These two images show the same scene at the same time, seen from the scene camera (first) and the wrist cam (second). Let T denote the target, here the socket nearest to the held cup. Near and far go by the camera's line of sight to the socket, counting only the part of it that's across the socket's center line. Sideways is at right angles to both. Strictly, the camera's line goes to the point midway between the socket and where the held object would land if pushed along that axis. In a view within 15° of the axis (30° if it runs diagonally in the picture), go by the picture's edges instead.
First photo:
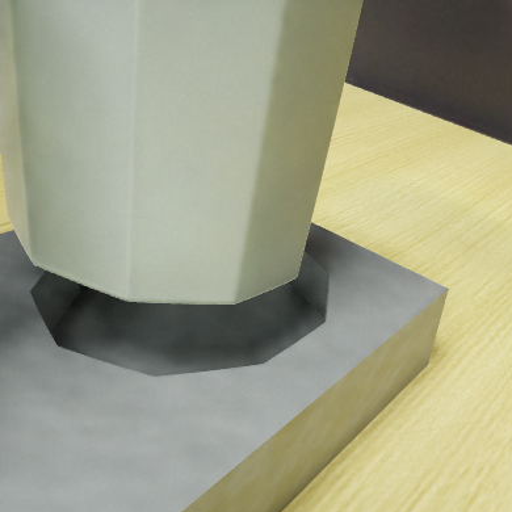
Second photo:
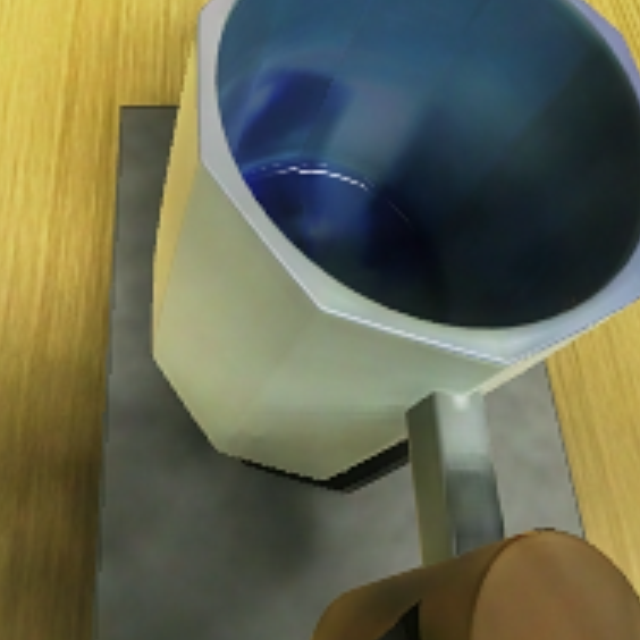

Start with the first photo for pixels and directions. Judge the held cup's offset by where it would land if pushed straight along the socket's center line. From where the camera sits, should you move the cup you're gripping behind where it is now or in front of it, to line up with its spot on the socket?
In front
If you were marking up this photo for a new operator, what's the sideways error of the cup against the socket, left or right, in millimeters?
Left, 5.6 mm
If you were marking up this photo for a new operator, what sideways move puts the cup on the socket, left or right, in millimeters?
Right, 5.6 mm
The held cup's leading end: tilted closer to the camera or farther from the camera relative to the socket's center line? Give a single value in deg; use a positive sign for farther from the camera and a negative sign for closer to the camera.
-1.2
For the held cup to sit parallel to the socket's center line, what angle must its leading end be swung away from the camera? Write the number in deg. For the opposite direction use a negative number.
1.2
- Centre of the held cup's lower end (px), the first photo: x=172, y=232
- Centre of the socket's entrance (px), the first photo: x=195, y=282
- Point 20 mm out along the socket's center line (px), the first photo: x=192, y=225
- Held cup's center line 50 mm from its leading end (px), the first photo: x=186, y=62
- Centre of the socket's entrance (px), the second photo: x=332, y=305
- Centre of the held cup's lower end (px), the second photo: x=305, y=294
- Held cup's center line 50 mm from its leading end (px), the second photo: x=356, y=217
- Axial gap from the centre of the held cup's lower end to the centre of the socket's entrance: 13.3 mm
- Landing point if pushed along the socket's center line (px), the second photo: x=297, y=305
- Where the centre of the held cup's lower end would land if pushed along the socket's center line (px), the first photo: x=175, y=268
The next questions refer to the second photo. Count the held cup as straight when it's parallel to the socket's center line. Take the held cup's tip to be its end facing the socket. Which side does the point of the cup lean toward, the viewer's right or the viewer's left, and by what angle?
The viewer's left, 3.0°
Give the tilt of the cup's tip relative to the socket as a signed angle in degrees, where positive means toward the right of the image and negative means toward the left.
-3.0°
